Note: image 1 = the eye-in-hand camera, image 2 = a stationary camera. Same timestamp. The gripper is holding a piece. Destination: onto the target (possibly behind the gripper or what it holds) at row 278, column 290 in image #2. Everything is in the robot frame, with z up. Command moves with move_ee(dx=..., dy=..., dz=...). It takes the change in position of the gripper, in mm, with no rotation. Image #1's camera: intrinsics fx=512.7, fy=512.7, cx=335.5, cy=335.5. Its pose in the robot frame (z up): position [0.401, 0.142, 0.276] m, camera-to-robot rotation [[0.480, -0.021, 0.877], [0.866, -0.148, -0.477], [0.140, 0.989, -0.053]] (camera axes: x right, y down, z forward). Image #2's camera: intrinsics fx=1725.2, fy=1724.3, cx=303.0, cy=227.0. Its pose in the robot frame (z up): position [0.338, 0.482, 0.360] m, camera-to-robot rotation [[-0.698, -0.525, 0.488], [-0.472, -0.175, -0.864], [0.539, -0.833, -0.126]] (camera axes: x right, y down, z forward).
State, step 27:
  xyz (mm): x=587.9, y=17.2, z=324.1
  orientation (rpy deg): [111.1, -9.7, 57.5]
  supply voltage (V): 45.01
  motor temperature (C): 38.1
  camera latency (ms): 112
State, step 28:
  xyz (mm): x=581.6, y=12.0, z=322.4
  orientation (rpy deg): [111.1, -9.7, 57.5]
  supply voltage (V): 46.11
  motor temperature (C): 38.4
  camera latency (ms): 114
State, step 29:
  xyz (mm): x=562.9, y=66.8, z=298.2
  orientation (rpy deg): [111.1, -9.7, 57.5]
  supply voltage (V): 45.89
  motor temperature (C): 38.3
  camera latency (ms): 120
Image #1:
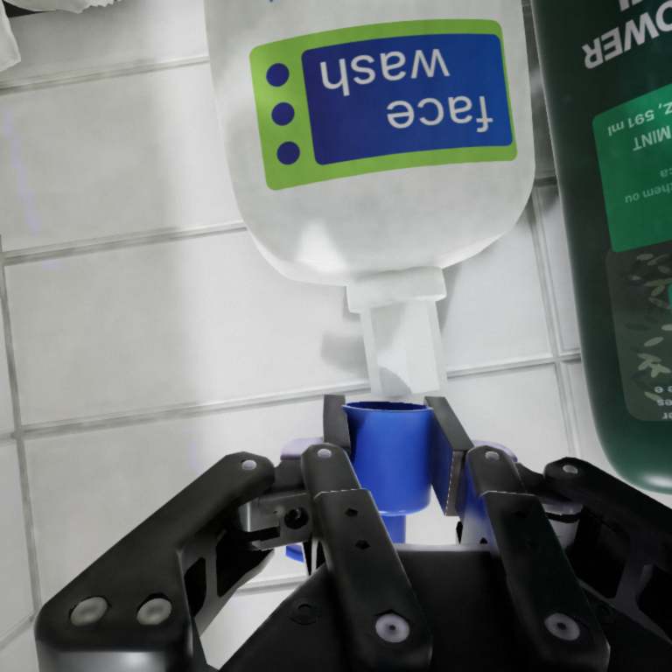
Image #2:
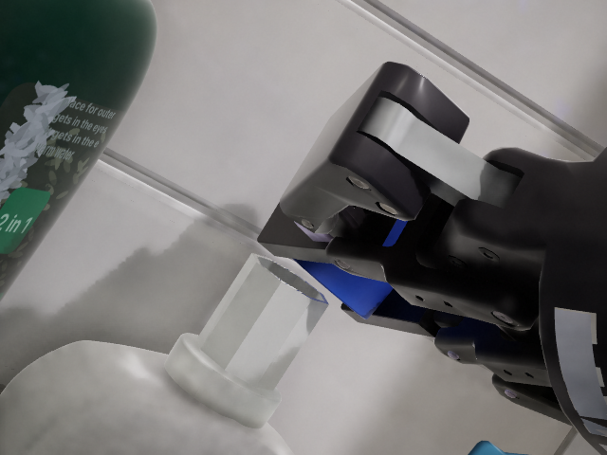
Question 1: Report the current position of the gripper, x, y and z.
x=562.9, y=66.8, z=298.2
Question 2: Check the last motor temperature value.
38.3 C
